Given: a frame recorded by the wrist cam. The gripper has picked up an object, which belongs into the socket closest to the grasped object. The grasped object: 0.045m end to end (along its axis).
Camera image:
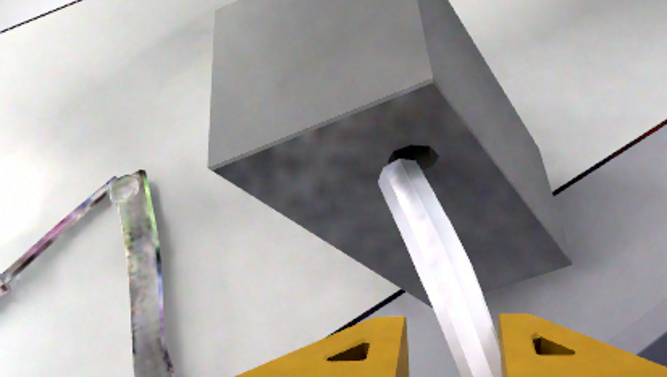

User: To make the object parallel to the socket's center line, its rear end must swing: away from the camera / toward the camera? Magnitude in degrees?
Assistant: away, 20 deg
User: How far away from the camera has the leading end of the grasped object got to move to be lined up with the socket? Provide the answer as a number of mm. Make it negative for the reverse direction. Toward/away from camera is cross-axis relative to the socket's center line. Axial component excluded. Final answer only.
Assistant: 0.0
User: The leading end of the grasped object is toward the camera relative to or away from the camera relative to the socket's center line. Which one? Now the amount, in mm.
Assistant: 0.0 mm
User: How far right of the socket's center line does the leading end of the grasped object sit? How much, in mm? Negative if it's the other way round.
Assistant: -2.8
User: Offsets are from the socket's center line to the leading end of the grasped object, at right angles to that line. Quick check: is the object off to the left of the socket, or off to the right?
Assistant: It's off to the left.
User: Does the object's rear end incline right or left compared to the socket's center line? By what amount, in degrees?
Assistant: right, 11 deg
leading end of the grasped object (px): (400, 177)
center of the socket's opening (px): (413, 159)
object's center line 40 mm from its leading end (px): (485, 355)
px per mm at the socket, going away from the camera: 2.9
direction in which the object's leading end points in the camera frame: [-0.36, -0.52, 0.78]
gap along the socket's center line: 3.4 mm
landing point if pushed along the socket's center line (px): (398, 161)
